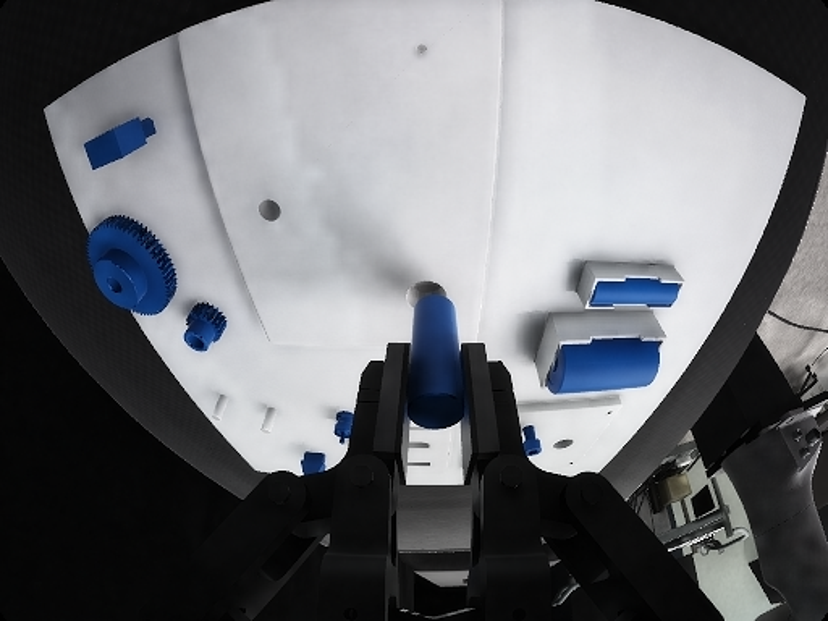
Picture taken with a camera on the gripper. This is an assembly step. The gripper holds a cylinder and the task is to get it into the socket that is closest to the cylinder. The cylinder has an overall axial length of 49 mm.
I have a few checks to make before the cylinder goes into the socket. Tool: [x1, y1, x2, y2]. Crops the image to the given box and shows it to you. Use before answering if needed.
[320, 200, 570, 450]
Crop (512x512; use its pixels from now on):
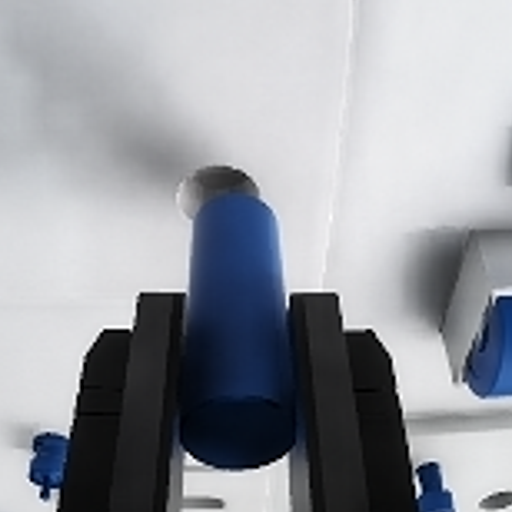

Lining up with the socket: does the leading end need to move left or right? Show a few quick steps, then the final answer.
Leading end at [235, 229], socket at [218, 198]
Gap along the axis ≈ 14.5 mm
Pushed straight in, it lands at [234, 180]
Its miss has a component of 15.7 px right
Scale that way ≈ 4.93 px/mm
Offset = 15.7 / 4.93 = 3.2 mm
=> Left

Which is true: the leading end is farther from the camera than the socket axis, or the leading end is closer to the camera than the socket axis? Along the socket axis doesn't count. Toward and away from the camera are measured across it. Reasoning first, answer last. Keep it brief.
Leading end at [235, 229], socket at [218, 198]
Gap along the axis ≈ 14.5 mm
Pushed straight in, it lands at [234, 180]
Its miss has a component of 18.4 px closer to the camera
Scale that way ≈ 3.82 px/mm
Offset = 18.4 / 3.82 = 4.8 mm
=> Closer

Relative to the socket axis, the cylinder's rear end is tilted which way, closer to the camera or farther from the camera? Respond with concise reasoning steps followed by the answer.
If it were straight, the cylinder would be seen about 42° from end-on
It's seen about 34° from end-on
Its rear end leans 42 - 34 = 8° closer to the camera, so its leading end points farther from the camera
=> Closer
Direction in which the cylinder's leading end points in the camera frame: [0.04, -0.56, 0.83]
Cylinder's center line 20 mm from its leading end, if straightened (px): [236, 310]
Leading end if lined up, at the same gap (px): [218, 247]
